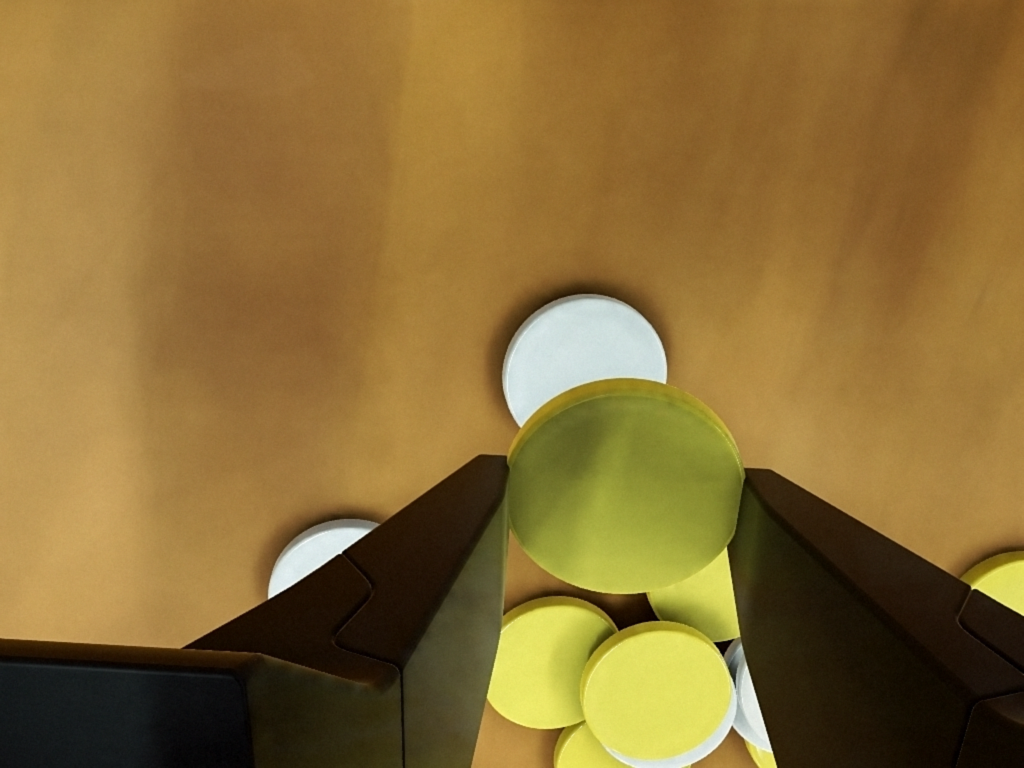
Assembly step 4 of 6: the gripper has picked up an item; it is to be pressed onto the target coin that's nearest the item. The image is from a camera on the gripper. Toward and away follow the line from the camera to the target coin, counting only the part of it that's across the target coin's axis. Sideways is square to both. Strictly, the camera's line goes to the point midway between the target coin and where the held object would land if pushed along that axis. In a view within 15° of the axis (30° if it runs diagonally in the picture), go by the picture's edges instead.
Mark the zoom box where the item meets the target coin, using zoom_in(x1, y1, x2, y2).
zoom_in(330, 170, 790, 630)
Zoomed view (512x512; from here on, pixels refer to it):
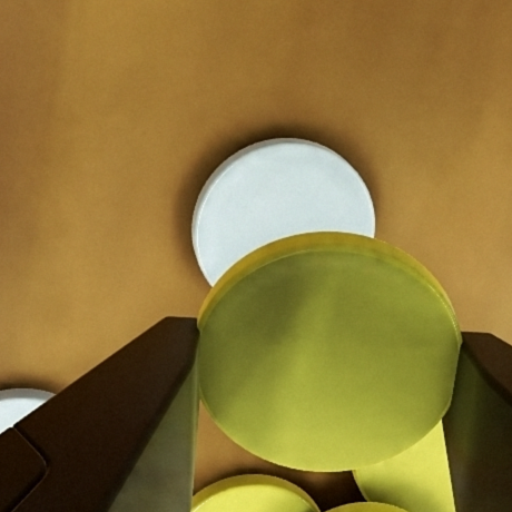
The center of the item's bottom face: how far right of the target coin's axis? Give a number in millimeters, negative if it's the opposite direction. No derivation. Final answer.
-3.2
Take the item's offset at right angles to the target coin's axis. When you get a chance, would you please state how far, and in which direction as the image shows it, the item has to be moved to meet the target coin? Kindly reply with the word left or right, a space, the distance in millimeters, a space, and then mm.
right 3.2 mm
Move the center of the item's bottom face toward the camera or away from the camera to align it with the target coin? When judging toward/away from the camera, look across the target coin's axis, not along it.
away
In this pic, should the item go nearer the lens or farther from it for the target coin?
Farther
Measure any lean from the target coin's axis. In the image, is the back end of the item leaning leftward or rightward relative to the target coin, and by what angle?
Leftward, 13°
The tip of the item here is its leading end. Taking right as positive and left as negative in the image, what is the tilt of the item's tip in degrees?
13°
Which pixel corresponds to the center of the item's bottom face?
(324,347)
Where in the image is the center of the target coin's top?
(285,233)
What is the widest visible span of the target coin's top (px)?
185 px
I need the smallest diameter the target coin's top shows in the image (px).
170 px
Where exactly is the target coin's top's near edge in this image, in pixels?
(240,156)
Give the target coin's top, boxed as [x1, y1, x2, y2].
[193, 143, 376, 318]
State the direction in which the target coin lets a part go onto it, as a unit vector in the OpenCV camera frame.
[-0.12, -0.33, 0.94]
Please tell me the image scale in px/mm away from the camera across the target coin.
6.0
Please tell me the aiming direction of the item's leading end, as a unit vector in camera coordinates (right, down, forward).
[0.06, -0.44, 0.90]
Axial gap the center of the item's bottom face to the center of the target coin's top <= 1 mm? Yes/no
no
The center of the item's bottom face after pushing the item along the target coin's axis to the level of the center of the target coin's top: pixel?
(252,217)
